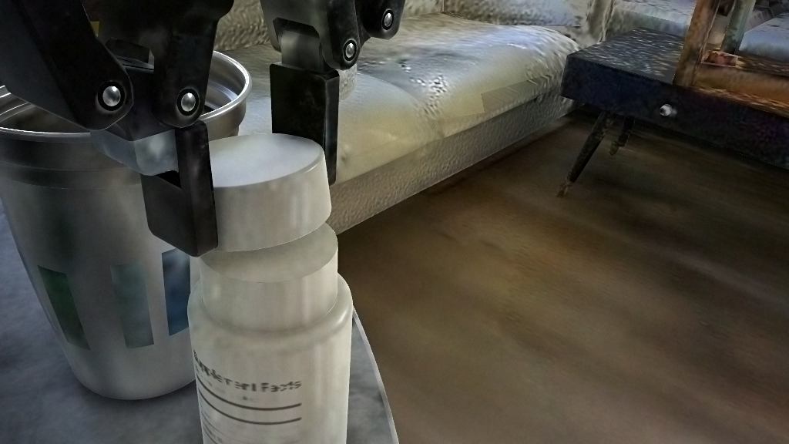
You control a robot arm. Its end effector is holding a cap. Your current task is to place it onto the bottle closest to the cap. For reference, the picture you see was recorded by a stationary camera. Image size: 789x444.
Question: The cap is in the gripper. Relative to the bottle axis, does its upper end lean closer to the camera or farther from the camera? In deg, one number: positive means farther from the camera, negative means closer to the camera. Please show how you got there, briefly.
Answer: Leading end at [254, 216]
10 mm back along its center line: [249, 185]
If it were straight, that would be at [253, 186]
The difference has a component of 2.0 px farther from the camera
At about 1.63 px/mm, that's 2.0 / 1.63 = 1.2 mm
Its upper end leans asin(1.2 / 10) = 7° that way, so its leading end points closer to the camera
Answer: 7
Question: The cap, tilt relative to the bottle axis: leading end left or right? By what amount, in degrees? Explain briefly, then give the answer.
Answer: Leading end at [254, 216]
10 mm back along its center line: [249, 185]
If it were straight, that would be at [253, 186]
The difference has a component of 4.2 px left
At about 3.51 px/mm, that's 4.2 / 3.51 = 1.2 mm
Its upper end leans asin(1.2 / 10) = 7° that way, so its leading end points right
Answer: 7° right
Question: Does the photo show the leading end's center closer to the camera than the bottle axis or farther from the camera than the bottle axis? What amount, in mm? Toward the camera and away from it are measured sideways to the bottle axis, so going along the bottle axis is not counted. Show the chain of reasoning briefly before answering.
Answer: Leading end at [254, 216], bottle at [268, 241]
Gap along the axis ≈ 6.3 mm
Pushed straight on, it lands at [255, 233]
Its miss has a component of 7.7 px farther from the camera
Scale that way ≈ 1.8 px/mm
Offset = 7.7 / 1.8 = 4.3 mm
Answer: 4.3 mm farther
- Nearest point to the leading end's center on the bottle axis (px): [268, 223]
